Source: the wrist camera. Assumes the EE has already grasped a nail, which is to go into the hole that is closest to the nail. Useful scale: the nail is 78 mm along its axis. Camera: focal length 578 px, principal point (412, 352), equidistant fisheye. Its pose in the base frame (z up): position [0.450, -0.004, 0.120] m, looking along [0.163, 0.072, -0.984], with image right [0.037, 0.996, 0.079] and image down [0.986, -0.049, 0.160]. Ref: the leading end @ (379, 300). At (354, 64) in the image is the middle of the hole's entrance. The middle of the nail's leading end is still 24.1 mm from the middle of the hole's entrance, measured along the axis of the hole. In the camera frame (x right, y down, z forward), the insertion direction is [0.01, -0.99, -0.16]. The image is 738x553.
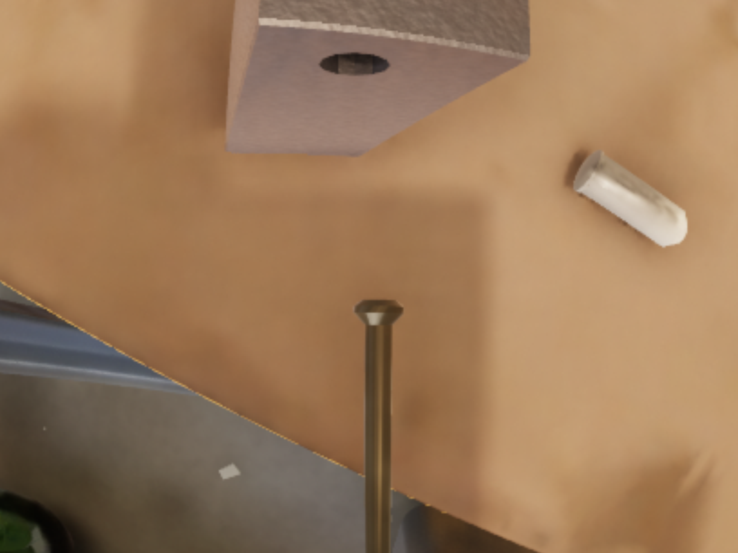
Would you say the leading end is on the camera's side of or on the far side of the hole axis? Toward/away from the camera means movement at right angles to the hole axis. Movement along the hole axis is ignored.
camera's side
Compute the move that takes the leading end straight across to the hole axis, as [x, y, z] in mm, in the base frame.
[-0.1, -2.8, -3.6]
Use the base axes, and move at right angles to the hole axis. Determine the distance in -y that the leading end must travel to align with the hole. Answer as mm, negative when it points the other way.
2.8
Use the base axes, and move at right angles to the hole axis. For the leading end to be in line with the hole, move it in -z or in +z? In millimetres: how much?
3.6 mm -z
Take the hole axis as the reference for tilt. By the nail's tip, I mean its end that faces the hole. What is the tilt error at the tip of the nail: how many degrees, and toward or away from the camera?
6° away from the camera
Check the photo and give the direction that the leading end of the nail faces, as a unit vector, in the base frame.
[-0.99, 0.06, -0.11]
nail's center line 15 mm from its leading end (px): (377, 457)
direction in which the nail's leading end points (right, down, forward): [0.01, -1.00, -0.05]
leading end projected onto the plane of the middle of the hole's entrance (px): (383, 53)
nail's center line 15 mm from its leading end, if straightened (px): (378, 452)
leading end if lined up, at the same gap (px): (350, 297)
